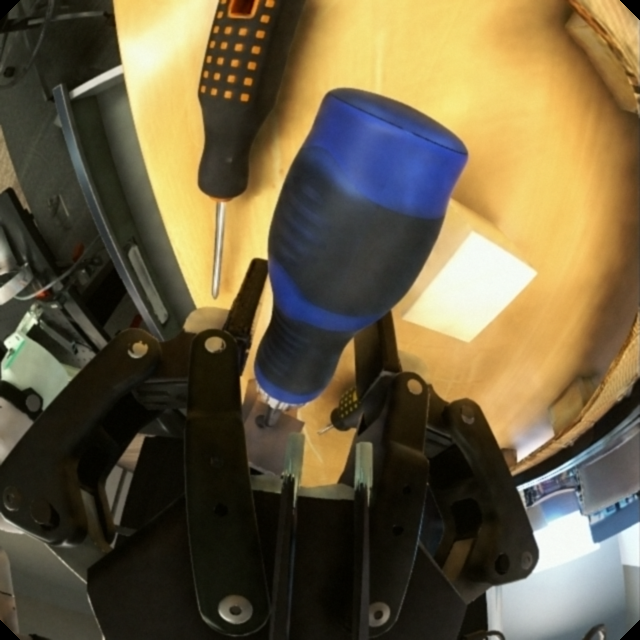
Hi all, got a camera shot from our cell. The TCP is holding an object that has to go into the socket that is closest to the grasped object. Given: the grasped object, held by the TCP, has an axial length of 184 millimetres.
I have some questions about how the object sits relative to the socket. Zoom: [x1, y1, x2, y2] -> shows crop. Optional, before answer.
[230, 390, 330, 490]
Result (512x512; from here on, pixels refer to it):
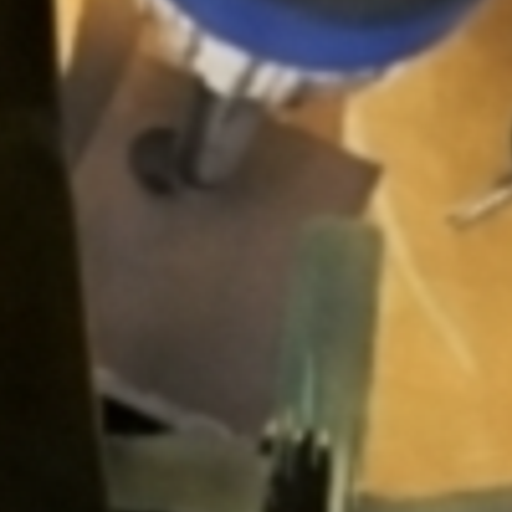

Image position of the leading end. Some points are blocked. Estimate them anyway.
[202, 162]

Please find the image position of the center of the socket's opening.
[163, 161]

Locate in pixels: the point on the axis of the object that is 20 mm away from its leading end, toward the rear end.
[225, 110]

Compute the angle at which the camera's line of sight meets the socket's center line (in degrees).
12

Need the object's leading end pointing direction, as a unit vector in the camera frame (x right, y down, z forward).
[-0.28, 0.60, 0.75]

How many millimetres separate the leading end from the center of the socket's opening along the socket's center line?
Can't tell exactly from nearly end-on: about 0 to 5 mm. A look from the side would settle it.

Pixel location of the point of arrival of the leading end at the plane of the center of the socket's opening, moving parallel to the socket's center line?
[202, 163]

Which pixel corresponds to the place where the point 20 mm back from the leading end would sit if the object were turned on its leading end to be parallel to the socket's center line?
[217, 129]

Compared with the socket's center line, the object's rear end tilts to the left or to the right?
Right

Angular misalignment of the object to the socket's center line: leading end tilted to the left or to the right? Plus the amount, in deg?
3 deg left

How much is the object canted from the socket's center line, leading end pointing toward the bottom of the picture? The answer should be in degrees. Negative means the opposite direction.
7
